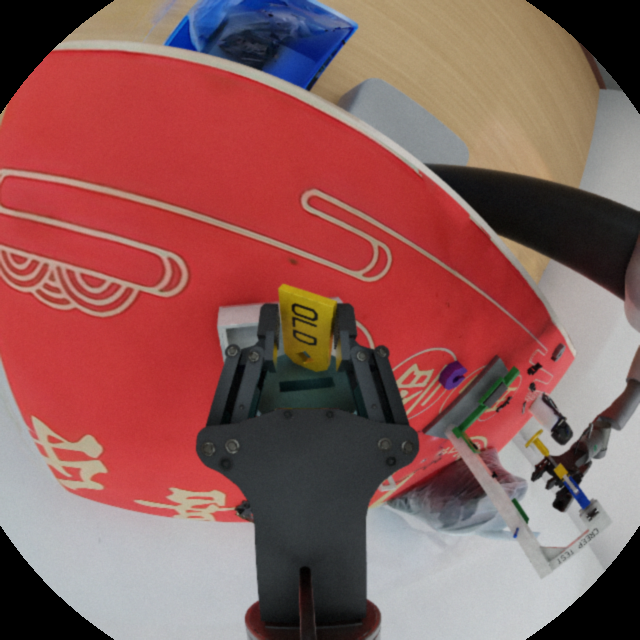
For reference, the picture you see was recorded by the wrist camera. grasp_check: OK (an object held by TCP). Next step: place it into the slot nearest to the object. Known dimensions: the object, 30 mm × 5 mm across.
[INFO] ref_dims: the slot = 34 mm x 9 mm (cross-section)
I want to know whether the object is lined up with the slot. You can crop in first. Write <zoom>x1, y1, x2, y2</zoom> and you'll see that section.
<zoom>220, 230, 390, 400</zoom>
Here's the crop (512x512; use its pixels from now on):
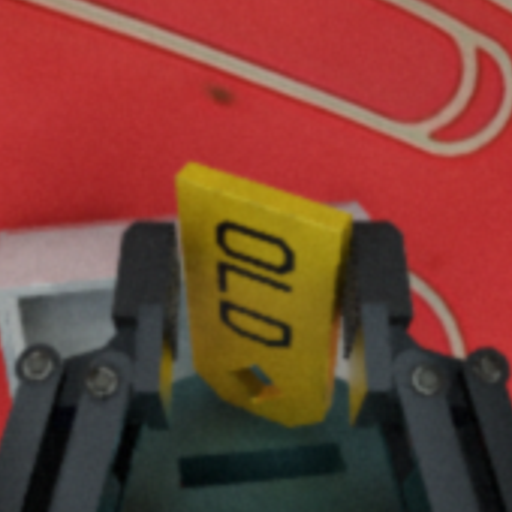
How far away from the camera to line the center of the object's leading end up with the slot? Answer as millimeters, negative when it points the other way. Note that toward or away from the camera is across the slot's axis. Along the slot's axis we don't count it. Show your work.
Leading end at (261,405), slot at (261,465)
Gap along the axis ≈ 4.3 mm
Pushed straight in, it lands at (261,420)
Its miss has a component of 44.8 px away from the camera
Scale that way ≈ 3.23 px/mm
Offset = 44.8 / 3.23 = 13.9 mm
=> -13.9
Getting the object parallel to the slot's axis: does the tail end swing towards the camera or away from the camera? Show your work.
If it were straight, the object would be seen about 49° from end-on
It's seen about 35° from end-on
Its tail end leans 49 - 35 = 14° towards the camera, so its leading end points away from the camera
=> away
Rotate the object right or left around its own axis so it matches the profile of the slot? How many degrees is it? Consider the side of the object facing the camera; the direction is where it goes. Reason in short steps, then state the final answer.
Across its leading end, its midline runs from (222,389) to (301,422)
Matched to the slot, that would run from (217,410) to (304,400)
So it's rolled about 35° left
=> right, 35 degrees
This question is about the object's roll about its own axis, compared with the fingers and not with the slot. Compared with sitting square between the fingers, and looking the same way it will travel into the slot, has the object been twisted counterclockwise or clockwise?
clockwise
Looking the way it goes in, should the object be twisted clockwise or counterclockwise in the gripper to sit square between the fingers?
It should be twisted counterclockwise in the gripper.
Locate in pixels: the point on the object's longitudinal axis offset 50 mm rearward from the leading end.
(261,234)
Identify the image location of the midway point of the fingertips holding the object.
(261,241)
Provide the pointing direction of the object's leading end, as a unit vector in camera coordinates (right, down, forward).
[-0.04, 0.70, 0.71]
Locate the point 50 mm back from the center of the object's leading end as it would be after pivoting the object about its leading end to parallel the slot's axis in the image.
(262,195)
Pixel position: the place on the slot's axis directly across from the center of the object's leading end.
(261,450)
